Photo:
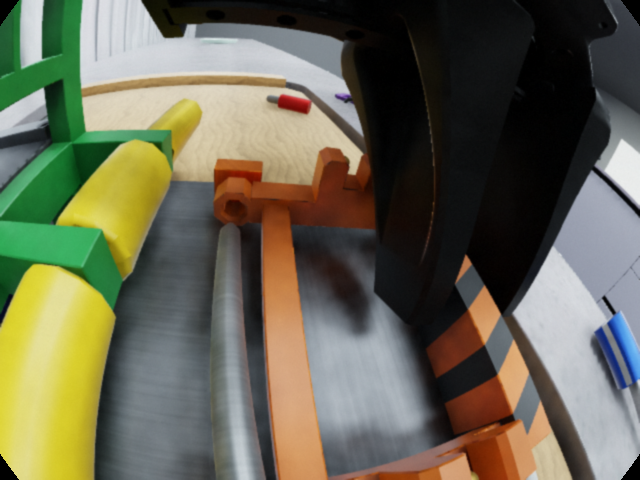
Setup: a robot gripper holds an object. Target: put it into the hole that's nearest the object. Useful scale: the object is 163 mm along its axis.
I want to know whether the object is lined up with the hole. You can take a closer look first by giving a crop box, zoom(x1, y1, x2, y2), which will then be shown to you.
zoom(140, 160, 270, 290)
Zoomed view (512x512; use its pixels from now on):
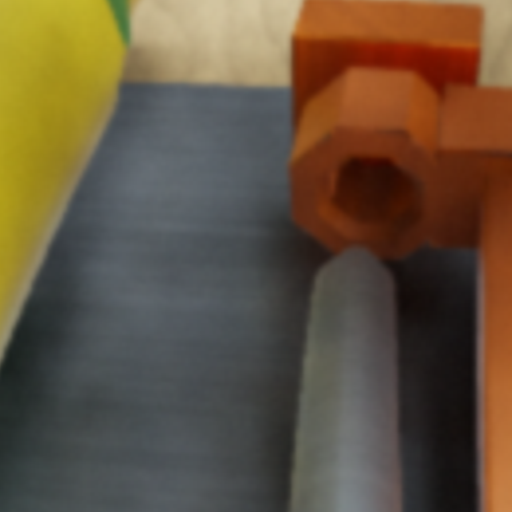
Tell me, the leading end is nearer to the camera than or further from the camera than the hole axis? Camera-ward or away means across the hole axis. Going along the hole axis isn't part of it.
Further
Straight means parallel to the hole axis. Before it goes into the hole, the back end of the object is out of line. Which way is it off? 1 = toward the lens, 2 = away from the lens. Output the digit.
1
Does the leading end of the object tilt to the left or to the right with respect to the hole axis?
Left
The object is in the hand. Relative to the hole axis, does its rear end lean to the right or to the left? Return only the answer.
Right
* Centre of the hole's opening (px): (369, 197)
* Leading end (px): (356, 259)
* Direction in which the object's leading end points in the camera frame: [-0.26, -0.49, 0.83]
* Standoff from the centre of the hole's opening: 4.8 mm
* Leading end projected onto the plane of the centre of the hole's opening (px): (362, 220)
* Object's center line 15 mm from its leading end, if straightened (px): (338, 407)
